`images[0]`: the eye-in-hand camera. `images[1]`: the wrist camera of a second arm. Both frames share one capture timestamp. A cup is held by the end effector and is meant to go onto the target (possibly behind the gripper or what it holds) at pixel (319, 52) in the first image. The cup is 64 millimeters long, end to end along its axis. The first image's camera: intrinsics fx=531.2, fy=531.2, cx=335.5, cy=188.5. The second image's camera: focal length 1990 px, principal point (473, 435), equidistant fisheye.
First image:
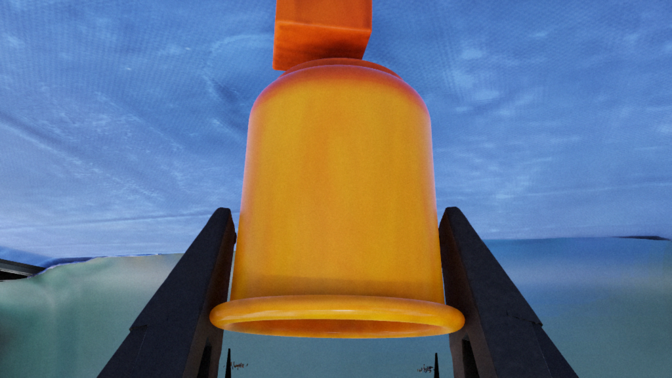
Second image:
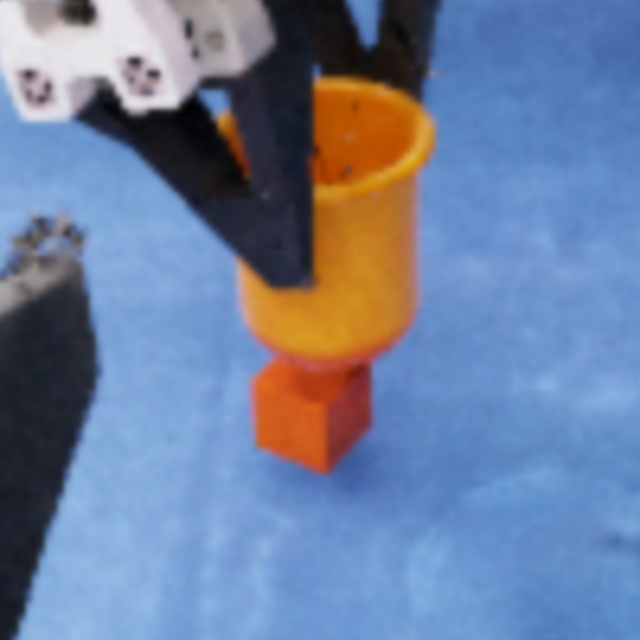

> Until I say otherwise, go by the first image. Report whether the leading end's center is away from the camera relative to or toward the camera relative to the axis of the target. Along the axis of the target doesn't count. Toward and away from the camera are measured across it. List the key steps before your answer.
The first image: leading end at (340, 95), target at (319, 52)
The second image: leading end at (333, 329), target at (310, 369)
Let g be the gap along the axis, d the offset away from the first image's camera, and s the offset to the right in the first image
s ≈ 6.3 mm
In the first image it looks 11.2 mm out along the axis: 0.85 g + 0.53 d - 0.01 s = 11.2
In the second image it looks 6.7 mm across the axis (right is positive): 0.88 d + 0.47 s = 6.7
Solving: g = 10.6 mm, d = 4.2 mm
So: away

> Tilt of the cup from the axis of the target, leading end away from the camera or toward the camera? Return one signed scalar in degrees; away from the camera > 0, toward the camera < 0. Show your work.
If it were straight, the cup would be seen about 62° from end-on
It's seen about 61° from end-on
Its back end leans 62 - 61 = 1° toward the camera, so its leading end points away from the camera
So: 1

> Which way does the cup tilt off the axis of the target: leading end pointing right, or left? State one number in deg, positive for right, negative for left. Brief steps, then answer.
Leading end at (340, 95)
50 mm back along its center line: (337, 272)
If it were straight, that would be at (335, 273)
The difference has a component of 1.7 px right
At about 3.99 px/mm, that's 1.7 / 3.99 = 0.4 mm
Its back end leans asin(0.4 / 50) = 0° that way
So: 0

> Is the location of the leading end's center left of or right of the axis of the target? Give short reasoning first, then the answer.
Leading end at (340, 95), target at (319, 52)
Gap along the axis ≈ 10.7 mm
Pushed straight on, it lands at (341, 61)
Its miss has a component of 22.2 px right
Scale that way ≈ 3.54 px/mm
Offset = 22.2 / 3.54 = 6.3 mm
So: right

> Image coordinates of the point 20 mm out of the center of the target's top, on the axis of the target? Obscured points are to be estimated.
(316, 118)

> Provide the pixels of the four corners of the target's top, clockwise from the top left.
(274, 21), (373, 31), (356, 79), (271, 71)

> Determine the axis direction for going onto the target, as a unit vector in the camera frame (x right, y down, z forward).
[0.02, -0.95, 0.30]

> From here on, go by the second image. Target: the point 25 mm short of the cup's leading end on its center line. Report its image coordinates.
(327, 255)

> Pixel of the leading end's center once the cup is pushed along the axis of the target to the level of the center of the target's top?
(334, 359)

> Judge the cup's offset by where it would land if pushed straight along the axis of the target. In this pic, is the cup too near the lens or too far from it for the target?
Too far
